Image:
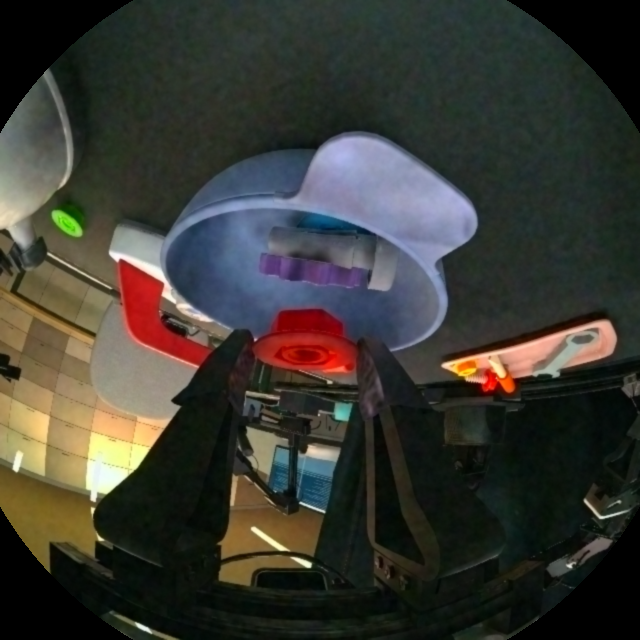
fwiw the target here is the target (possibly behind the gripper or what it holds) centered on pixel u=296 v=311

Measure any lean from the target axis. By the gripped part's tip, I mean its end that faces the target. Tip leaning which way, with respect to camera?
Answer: Away from the camera.
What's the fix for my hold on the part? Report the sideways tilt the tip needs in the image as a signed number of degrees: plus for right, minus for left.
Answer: 8°
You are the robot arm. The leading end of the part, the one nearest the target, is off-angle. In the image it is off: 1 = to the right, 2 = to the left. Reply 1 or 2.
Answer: 2
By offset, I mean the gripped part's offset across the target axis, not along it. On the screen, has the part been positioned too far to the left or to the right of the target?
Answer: It has been positioned too far to the right.
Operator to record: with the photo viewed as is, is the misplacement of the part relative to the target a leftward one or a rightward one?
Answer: Rightward
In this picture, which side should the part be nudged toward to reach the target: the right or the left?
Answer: It should be nudged toward the left.
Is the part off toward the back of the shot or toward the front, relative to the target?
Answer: Toward the front
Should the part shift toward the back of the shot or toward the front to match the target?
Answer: Toward the back
